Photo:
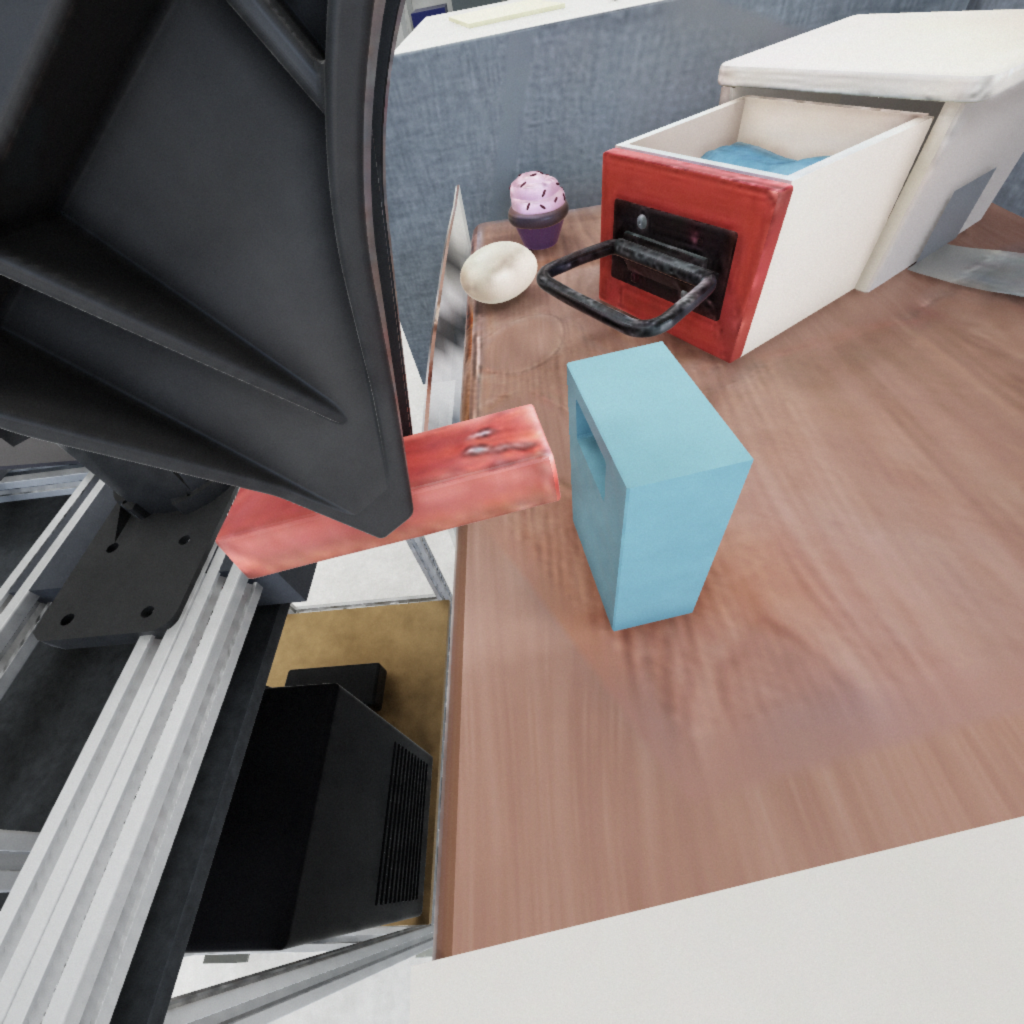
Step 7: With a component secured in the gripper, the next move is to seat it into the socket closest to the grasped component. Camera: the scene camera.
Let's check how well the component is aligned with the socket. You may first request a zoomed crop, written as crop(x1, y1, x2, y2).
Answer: crop(220, 170, 720, 670)
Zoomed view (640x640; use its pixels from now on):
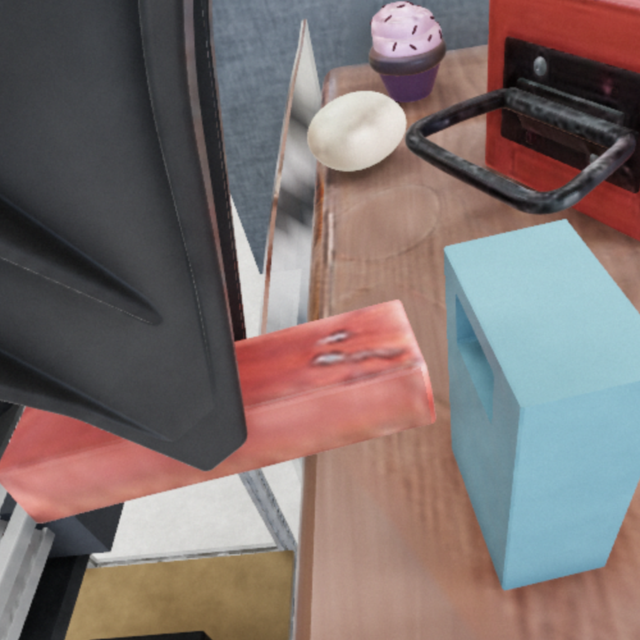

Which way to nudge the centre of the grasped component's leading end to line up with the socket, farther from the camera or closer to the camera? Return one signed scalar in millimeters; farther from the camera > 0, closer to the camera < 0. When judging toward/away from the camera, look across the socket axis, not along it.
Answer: 10.2

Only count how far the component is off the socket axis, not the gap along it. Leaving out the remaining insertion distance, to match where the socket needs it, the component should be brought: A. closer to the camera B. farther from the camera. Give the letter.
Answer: B

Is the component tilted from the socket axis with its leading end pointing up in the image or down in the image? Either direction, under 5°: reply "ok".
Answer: ok

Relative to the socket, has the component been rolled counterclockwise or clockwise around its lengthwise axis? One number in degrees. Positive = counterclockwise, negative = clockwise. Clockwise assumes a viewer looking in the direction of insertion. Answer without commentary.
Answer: 9

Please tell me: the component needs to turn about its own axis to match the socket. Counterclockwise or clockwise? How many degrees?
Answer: clockwise, 9°

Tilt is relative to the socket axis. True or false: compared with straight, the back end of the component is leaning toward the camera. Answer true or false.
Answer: false

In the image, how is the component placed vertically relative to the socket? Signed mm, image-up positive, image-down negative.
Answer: +2.6 mm

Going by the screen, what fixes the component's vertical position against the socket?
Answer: Bring it lower

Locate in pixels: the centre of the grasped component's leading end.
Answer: (419, 357)

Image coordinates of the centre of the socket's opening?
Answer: (473, 357)

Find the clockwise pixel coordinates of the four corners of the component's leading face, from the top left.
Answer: (401, 296), (428, 364), (438, 424), (411, 353)

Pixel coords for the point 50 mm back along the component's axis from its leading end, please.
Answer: (194, 415)

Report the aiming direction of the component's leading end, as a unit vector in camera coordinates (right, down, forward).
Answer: [0.97, -0.25, -0.02]

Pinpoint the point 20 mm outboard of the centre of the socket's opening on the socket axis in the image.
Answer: (389, 377)

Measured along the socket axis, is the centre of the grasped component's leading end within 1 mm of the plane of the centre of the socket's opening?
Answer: no

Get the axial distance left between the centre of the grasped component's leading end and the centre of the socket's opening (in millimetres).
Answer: 13.7 mm

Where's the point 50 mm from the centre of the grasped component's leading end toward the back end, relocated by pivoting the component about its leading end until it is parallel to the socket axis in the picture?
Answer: (190, 410)

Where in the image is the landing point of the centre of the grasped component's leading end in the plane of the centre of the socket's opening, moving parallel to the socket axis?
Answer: (481, 343)
